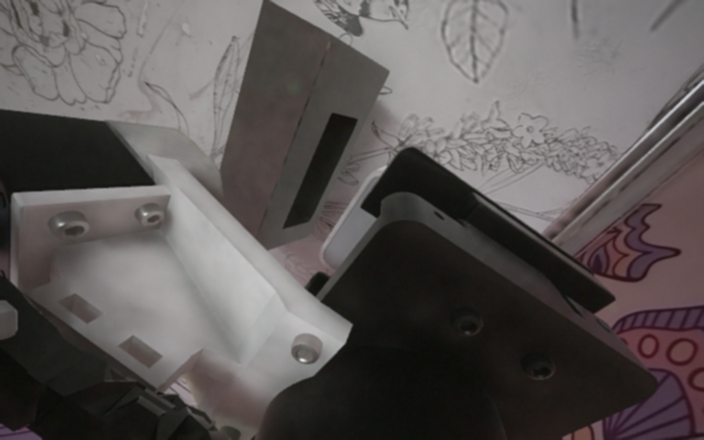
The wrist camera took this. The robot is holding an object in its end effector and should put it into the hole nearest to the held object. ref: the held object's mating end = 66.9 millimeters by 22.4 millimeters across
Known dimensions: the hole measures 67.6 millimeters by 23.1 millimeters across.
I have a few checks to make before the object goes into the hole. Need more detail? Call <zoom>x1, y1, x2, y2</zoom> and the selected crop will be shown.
<zoom>230, 80, 460, 310</zoom>
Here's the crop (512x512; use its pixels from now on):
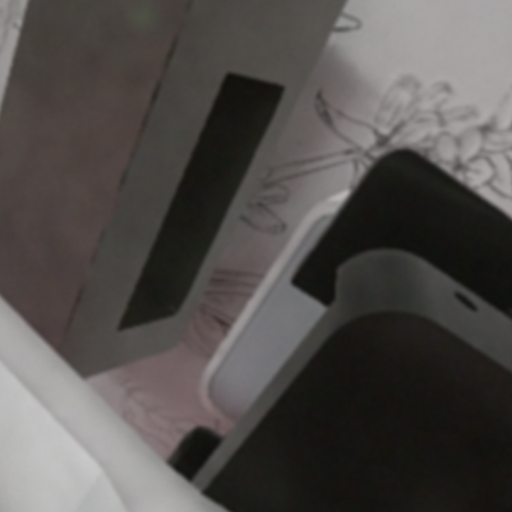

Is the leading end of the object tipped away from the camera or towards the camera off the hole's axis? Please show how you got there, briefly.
If it were straight, the object would be seen about 68° from end-on
It's seen about 81° from end-on
Its rear end leans 81 - 68 = 13° away from the camera, so its leading end points towards the camera
=> towards

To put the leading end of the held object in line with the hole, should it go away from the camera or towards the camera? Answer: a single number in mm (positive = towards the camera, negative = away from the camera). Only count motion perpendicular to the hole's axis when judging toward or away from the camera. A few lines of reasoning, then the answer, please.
Leading end at (265, 289), hole at (198, 214)
Gap along the axis ≈ 18.0 mm
Pushed straight in, it lands at (216, 249)
Its miss has a component of 36.4 px away from the camera
Scale that way ≈ 1.97 px/mm
Offset = 36.4 / 1.97 = 18.5 mm
=> 18.5

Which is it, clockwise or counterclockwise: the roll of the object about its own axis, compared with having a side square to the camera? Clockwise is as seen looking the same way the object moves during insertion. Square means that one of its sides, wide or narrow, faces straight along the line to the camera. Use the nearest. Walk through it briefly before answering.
Across its leading end, its midline runs from (211, 371) to (329, 192)
Square to the camera, that would run from (193, 382) to (337, 195)
So it's rolled about 26° counterclockwise
=> counterclockwise

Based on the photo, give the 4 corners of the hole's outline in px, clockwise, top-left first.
(226, 71), (287, 86), (178, 315), (115, 332)

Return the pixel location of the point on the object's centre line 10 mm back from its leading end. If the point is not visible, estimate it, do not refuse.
(296, 313)

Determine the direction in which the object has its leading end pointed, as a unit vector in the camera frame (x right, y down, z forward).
[-0.78, -0.61, 0.12]

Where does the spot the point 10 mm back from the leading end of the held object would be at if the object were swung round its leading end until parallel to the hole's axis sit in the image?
(293, 313)

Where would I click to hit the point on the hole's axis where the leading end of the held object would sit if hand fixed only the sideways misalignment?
(251, 257)
